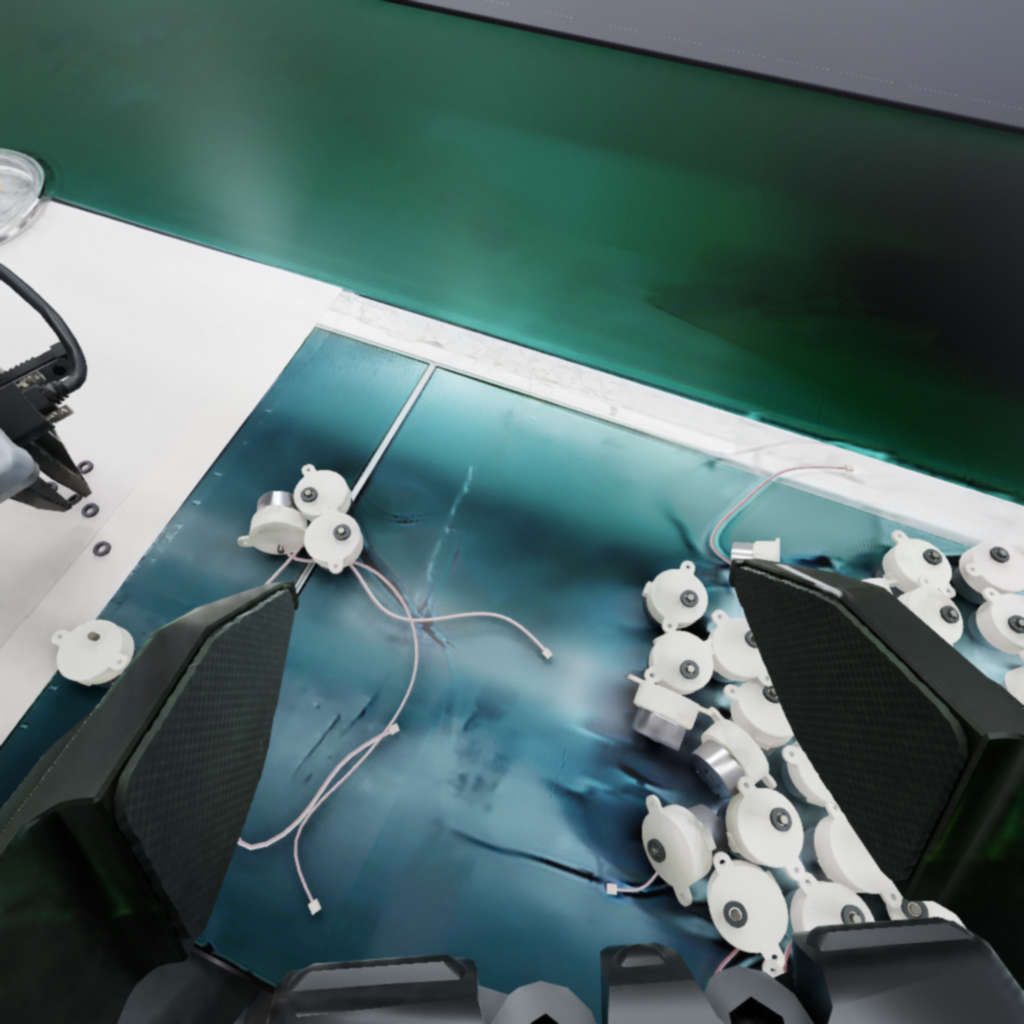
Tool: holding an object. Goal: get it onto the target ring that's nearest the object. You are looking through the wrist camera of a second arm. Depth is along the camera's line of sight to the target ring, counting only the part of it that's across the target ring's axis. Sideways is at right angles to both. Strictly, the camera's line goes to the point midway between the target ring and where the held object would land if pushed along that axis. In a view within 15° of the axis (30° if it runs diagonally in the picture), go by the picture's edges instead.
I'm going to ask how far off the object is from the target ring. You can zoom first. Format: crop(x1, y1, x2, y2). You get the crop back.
crop(30, 460, 130, 560)
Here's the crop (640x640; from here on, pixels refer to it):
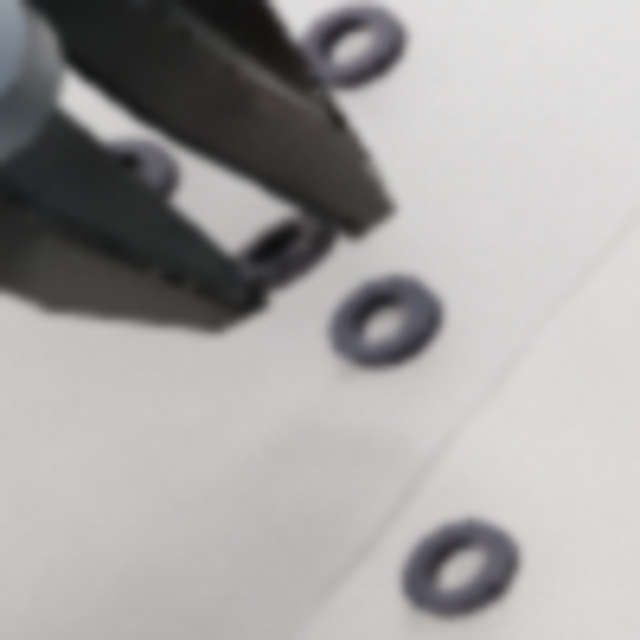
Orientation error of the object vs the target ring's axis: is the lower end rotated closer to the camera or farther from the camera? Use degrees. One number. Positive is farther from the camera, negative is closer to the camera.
-24
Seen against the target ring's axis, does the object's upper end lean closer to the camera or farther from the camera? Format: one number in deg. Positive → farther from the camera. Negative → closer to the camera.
24
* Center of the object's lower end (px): [292, 261]
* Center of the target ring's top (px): [379, 317]
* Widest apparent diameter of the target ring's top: 112 px
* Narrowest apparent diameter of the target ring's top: 76 px
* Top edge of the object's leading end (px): [338, 227]
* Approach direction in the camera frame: [-0.02, 0.46, 0.89]
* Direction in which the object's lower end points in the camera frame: [0.27, 0.68, 0.68]
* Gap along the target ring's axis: 11.7 mm
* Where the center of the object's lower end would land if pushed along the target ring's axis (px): [374, 320]
